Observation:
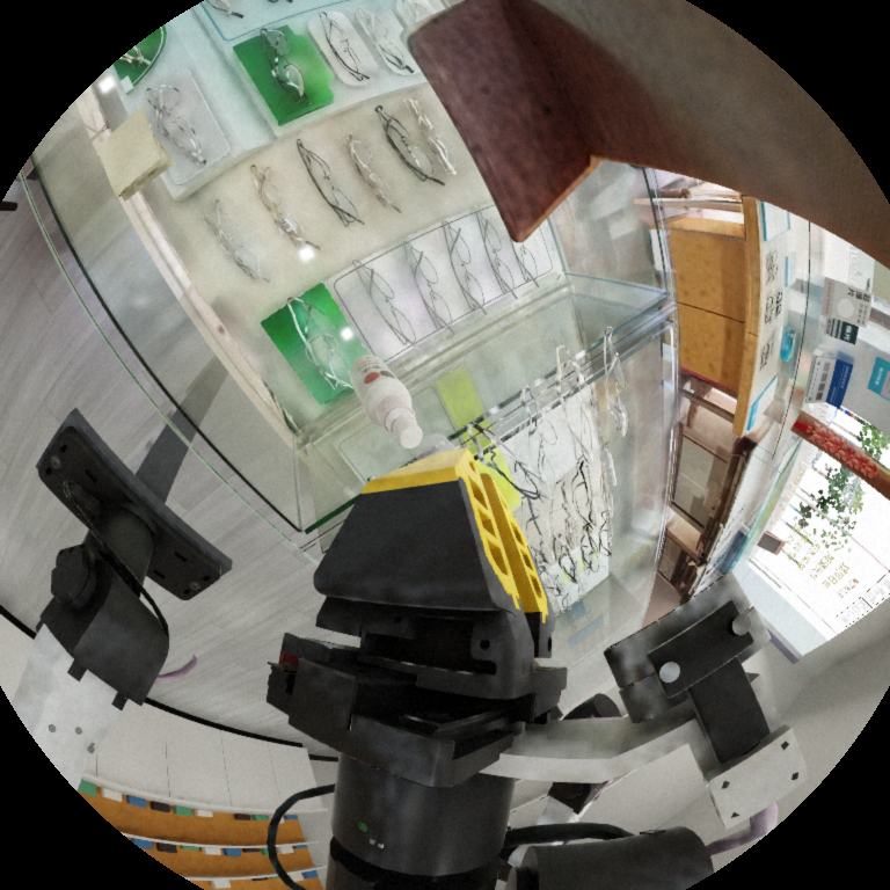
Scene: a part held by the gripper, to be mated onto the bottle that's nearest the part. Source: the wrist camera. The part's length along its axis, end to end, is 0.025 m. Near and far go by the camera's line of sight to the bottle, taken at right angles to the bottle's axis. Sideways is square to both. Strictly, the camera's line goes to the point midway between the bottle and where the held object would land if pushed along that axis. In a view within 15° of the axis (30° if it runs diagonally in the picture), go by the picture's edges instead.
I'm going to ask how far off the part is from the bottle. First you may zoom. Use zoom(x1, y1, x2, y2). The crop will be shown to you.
zoom(360, 410, 480, 530)
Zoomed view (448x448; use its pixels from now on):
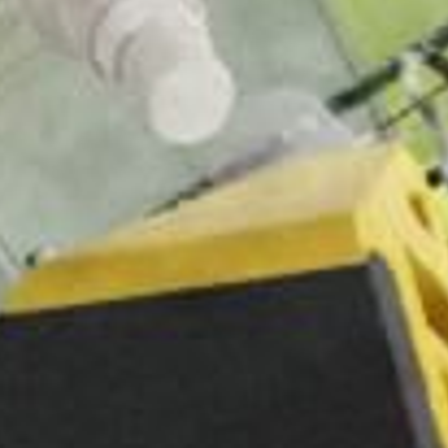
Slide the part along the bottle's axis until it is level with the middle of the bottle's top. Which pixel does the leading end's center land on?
(219, 83)
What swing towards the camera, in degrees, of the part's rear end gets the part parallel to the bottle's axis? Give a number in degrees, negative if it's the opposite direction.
6
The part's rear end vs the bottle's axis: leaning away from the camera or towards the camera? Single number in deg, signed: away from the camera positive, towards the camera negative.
6
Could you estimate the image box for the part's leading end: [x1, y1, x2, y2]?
[207, 88, 327, 207]
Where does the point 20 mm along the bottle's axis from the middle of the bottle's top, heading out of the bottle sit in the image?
(242, 180)
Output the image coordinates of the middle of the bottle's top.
(190, 104)
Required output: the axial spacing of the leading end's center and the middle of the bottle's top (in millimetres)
18 mm
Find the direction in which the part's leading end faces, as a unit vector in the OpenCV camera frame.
[-0.50, -0.48, 0.72]
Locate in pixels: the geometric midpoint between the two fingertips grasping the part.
(398, 203)
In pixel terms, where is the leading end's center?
(268, 149)
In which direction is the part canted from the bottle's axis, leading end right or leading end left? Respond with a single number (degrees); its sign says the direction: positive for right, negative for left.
-5
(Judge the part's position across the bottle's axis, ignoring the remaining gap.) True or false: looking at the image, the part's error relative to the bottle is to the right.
True
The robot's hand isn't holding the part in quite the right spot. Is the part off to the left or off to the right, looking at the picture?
It's off to the right.
